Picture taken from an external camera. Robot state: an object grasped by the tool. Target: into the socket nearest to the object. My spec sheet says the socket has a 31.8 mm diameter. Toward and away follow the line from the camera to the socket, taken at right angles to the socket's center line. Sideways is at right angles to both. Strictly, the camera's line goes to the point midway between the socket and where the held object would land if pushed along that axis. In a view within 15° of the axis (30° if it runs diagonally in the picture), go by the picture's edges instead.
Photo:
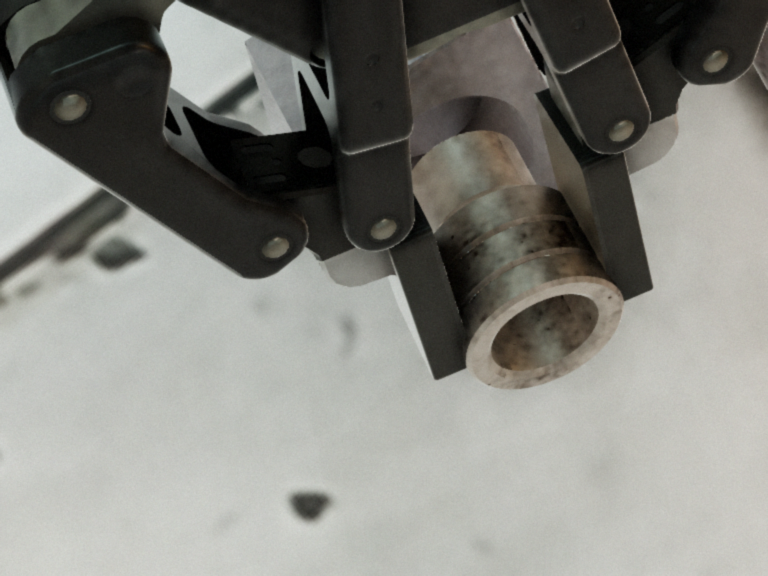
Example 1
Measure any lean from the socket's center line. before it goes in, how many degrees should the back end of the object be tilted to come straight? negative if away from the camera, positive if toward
+10°

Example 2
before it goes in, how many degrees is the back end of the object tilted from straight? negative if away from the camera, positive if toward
-10°

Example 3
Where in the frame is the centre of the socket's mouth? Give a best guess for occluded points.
[457, 164]

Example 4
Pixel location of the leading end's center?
[460, 171]

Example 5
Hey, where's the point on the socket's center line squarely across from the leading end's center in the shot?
[461, 172]

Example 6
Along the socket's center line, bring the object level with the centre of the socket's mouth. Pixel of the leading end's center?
[456, 163]
